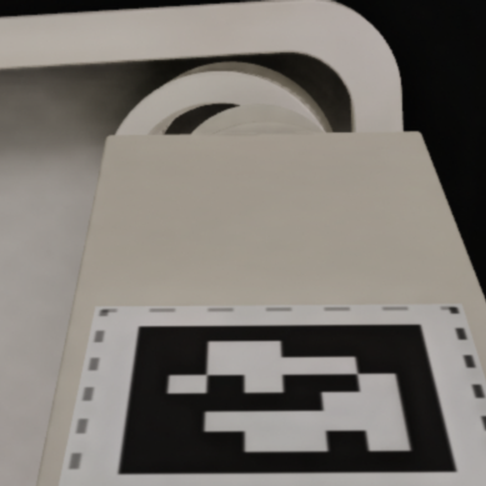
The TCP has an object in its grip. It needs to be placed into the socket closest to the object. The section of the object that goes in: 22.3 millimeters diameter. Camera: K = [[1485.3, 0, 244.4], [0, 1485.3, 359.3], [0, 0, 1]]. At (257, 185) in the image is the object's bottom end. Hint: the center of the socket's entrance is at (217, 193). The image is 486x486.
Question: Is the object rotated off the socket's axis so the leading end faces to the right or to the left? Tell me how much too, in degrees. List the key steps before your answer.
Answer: Leading end at (257, 185)
50 mm back along its center line: (272, 393)
If it were straight, that would be at (230, 266)
The difference has a component of 41.4 px to the right
At about 11.96 px/mm, that's 41.4 / 11.96 = 3.5 mm
Its back end leans asin(3.5 / 50) = 4° that way, so its leading end points to the left
Answer: 4° left
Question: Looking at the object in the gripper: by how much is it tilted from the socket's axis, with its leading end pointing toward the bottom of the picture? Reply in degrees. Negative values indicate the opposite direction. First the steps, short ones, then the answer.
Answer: Leading end at (257, 185)
50 mm back along its center line: (272, 393)
If it were straight, that would be at (230, 266)
The difference has a component of 130.2 px toward the bottom of the picture
At about 11.66 px/mm, that's 130.2 / 11.66 = 11.2 mm
Its back end leans asin(11.2 / 50) = 13° that way, so its leading end points toward the top of the picture
Answer: -13
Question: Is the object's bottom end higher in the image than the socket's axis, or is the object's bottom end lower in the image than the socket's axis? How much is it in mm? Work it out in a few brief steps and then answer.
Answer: Leading end at (257, 185), socket at (217, 193)
Gap along the axis ≈ 30.5 mm
Pushed straight in, it lands at (267, 155)
Its miss has a component of 37.5 px toward the top of the picture
Scale that way ≈ 7.39 px/mm
Offset = 37.5 / 7.39 = 5.1 mm
Answer: 5.1 mm higher
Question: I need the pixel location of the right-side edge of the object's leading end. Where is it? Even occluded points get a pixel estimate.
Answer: (345, 184)
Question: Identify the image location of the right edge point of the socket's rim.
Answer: (307, 193)
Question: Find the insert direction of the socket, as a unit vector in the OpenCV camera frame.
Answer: [0.05, -0.25, 0.97]
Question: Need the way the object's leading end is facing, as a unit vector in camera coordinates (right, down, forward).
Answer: [-0.02, -0.46, 0.89]
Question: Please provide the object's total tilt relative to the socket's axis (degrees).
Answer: 14
